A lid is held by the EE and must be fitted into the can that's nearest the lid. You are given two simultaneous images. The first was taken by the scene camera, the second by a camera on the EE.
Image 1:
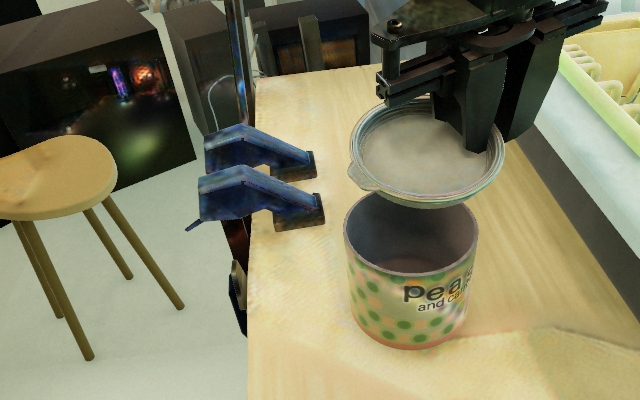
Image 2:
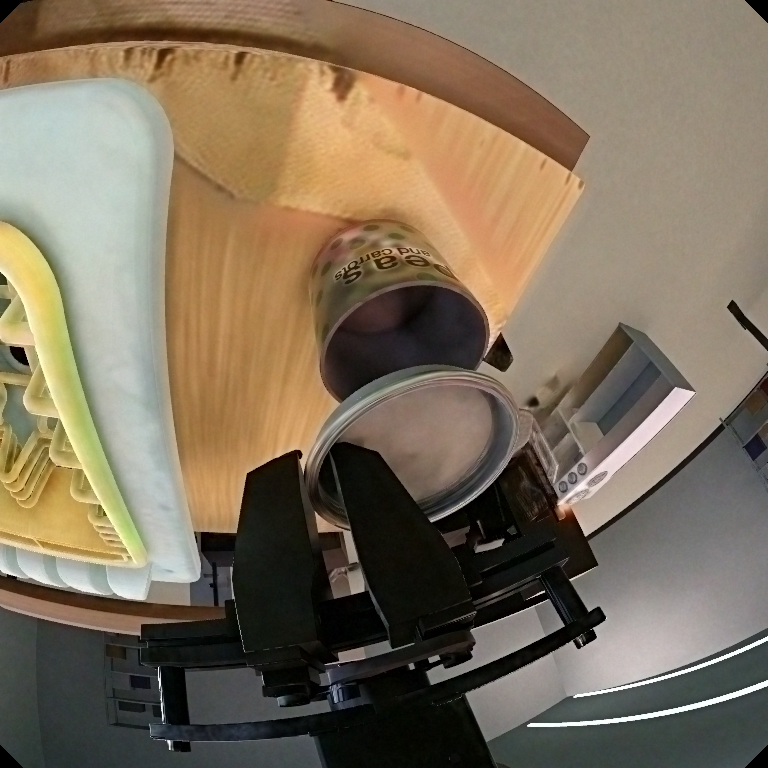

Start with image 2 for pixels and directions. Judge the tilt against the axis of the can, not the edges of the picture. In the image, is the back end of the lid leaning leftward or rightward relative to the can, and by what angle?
Rightward, 6°

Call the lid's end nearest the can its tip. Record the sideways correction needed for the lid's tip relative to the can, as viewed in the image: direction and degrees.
Right, 6°

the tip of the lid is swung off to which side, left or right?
left

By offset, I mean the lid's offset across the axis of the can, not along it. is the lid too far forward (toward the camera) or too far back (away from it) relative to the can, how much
too far back, 1 mm

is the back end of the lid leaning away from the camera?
no

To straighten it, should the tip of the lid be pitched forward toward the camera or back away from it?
The tip should be pitched forward toward the camera.

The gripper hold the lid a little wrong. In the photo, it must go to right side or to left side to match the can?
Right side

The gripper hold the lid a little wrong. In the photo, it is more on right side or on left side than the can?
Left side
